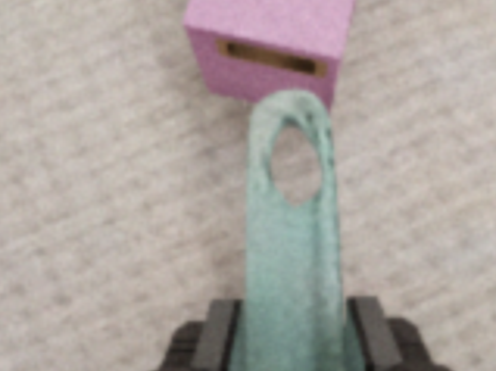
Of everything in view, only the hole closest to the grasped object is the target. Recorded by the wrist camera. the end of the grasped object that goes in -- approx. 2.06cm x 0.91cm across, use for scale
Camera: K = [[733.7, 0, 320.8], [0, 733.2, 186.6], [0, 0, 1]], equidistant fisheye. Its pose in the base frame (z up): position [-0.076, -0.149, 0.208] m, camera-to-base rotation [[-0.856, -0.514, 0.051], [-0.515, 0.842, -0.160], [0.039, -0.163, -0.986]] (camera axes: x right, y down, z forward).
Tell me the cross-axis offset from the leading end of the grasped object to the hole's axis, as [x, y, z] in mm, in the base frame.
[6.3, 2.1, -3.5]

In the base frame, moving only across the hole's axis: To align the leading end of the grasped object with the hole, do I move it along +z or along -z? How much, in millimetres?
Can't tell exactly from this view: probably between 6.0 mm -z and 4.0 mm +z. A closer look or another angle would help.

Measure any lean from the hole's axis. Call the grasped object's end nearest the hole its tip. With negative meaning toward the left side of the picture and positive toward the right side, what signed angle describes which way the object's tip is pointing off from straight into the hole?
-15°

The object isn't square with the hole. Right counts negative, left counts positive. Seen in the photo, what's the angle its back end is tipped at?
-15°

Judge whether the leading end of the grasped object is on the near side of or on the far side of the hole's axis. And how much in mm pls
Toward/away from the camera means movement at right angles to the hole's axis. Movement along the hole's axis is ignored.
Hard to tell from this view: probably between 11.0 mm to the near side and 0.0 mm. I'd look again from closer, or from another side.

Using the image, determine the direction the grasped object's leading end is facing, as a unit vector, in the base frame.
[0.54, -0.84, 0.02]
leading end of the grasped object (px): (290, 93)
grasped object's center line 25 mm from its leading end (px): (293, 201)
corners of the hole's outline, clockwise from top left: (225, 41), (316, 61), (314, 74), (229, 56)
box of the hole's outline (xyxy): [225, 41, 316, 74]
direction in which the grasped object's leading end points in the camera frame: [-0.03, -0.99, 0.15]
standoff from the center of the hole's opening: 8.3 mm
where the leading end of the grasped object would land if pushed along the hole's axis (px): (298, 59)
